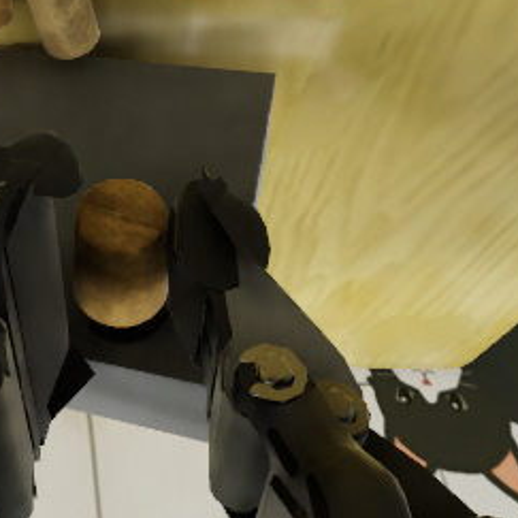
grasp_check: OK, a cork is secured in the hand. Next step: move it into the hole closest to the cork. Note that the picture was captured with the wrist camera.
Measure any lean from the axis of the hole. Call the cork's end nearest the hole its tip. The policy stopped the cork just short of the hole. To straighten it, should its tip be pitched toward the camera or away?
Its tip should be pitched toward the camera.
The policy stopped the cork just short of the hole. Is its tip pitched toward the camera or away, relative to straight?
Its tip is pitched away from the camera.
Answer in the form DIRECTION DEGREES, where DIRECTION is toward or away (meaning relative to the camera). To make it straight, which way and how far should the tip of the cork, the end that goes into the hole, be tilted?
toward 5.6
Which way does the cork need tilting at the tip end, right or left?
Right
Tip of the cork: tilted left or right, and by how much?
Left by 5.0°
